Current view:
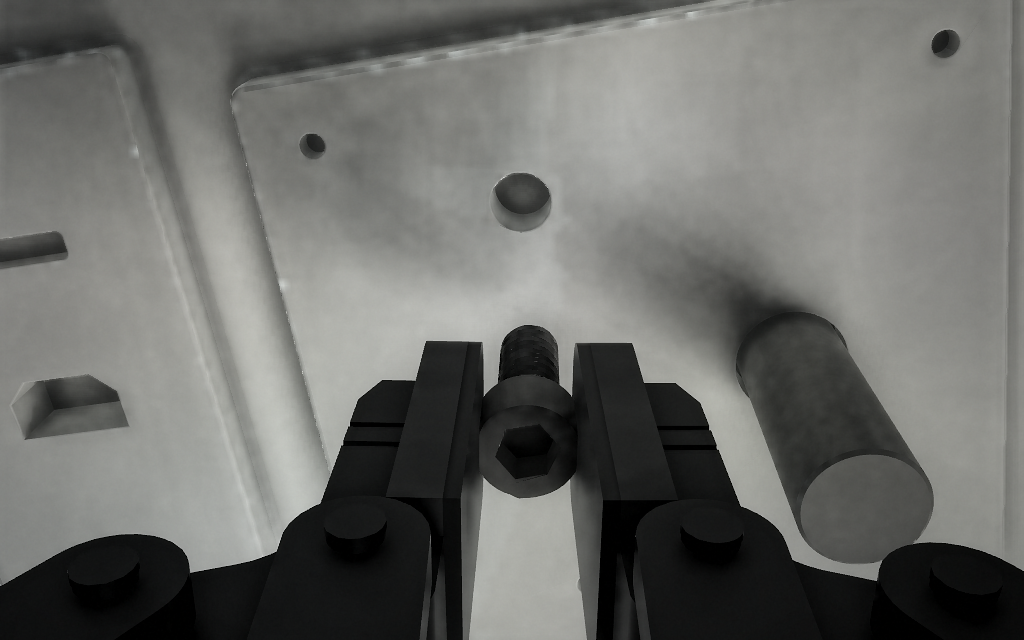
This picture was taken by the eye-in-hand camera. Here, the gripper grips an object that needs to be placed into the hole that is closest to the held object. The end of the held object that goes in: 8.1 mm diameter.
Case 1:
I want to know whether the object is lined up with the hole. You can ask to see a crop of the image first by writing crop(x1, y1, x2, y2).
crop(320, 110, 730, 520)
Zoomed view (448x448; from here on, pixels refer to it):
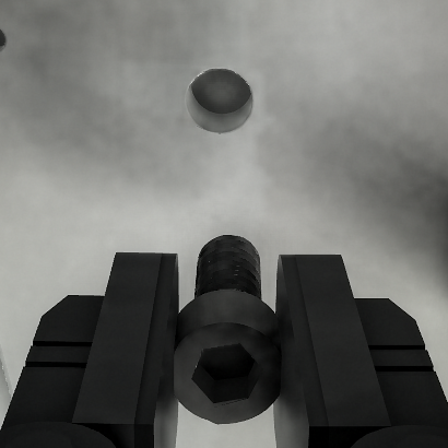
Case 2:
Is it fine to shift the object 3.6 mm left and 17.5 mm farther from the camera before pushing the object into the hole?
Not yet. That move goes the wrong way. Move the object 3.6 mm left and 17.5 mm closer to the camera. Then guide it straight in.
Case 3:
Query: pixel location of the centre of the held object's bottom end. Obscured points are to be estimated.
(228, 262)
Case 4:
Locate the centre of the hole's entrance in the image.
(219, 101)
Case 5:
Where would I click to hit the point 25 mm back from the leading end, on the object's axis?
(226, 359)
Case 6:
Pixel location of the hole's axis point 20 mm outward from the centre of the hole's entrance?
(212, 146)
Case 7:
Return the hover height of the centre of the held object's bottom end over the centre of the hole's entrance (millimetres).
14.2 mm
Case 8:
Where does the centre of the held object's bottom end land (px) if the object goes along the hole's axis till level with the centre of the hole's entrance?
(231, 222)
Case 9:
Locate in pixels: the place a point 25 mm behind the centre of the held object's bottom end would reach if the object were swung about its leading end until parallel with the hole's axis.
(221, 355)
